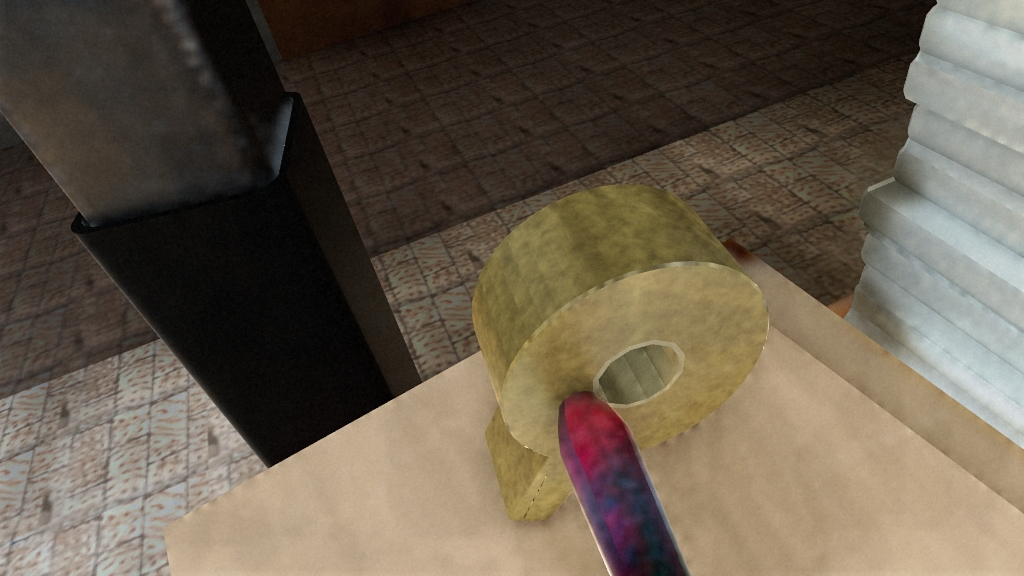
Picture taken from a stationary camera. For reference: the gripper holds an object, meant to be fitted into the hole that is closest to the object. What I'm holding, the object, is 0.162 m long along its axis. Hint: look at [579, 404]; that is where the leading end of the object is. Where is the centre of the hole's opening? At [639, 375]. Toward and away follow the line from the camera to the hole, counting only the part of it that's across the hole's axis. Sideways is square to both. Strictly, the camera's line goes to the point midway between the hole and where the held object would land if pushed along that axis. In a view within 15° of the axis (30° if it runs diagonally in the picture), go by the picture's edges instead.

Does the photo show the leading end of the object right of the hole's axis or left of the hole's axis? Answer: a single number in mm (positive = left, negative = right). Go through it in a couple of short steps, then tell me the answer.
Leading end at [579, 404], hole at [639, 375]
Gap along the axis ≈ 1.1 mm
Pushed straight in, it lands at [577, 401]
Its miss has a component of 66.6 px left
Scale that way ≈ 4.31 px/mm
Offset = 66.6 / 4.31 = 15.5 mm
Final answer: 15.5
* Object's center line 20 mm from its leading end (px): [610, 479]
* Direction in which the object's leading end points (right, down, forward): [-0.26, -0.65, 0.71]
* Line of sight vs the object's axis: 56 deg
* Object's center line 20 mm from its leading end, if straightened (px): [611, 478]
